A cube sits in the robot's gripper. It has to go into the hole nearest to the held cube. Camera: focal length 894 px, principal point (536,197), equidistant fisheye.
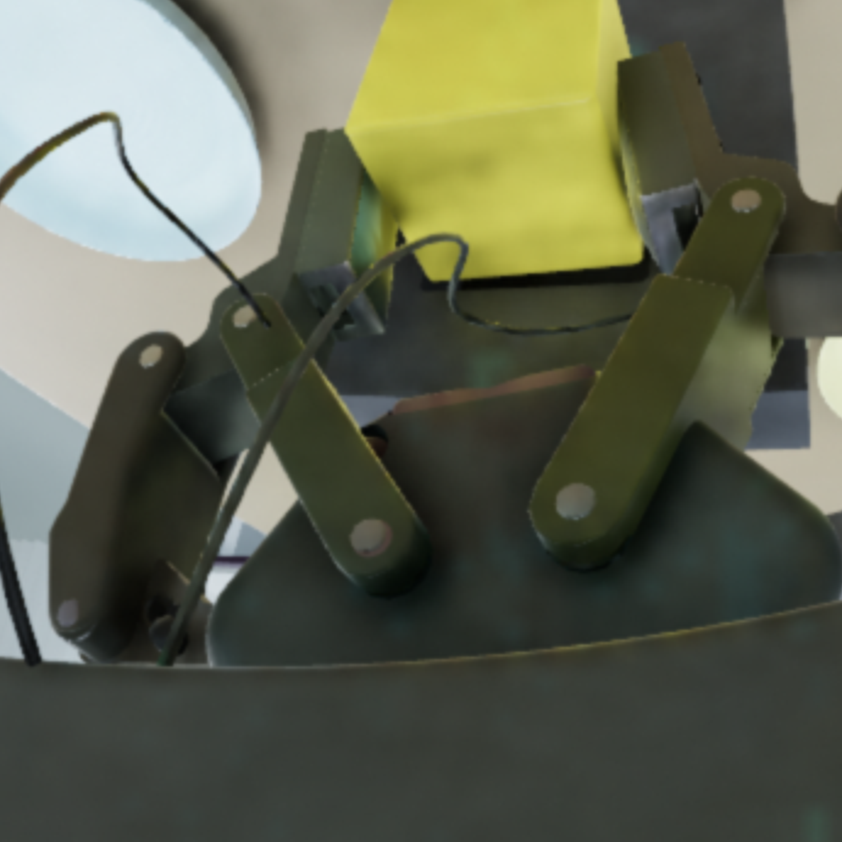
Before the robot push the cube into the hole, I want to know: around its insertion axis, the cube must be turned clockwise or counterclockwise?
Clockwise
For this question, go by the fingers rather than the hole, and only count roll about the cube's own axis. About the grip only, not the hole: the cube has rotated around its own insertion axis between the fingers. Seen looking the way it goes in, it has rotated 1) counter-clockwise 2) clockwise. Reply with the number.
2
